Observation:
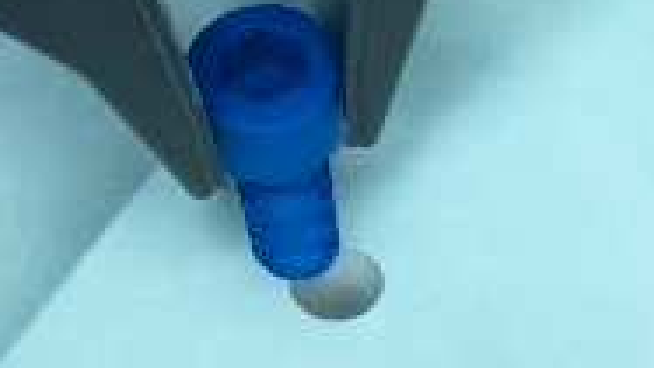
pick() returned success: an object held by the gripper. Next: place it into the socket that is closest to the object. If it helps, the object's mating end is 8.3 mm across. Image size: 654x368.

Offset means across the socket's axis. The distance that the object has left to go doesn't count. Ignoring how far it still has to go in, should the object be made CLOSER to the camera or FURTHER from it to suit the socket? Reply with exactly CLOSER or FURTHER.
CLOSER
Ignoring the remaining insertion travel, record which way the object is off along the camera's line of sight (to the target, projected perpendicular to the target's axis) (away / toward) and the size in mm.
Away, 2 mm
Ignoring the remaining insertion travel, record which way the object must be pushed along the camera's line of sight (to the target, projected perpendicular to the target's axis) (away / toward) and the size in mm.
Toward, 2 mm
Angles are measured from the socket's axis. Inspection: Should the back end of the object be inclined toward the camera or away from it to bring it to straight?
The back end should be inclined 6° away from the camera.
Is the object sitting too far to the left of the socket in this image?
Yes
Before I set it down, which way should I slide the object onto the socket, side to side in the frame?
Right
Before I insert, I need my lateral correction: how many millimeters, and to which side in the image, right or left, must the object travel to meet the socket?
4 mm, right
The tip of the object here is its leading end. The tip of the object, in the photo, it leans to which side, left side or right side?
right
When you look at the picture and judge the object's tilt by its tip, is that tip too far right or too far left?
The tip is too far right.
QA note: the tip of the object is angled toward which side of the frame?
Right
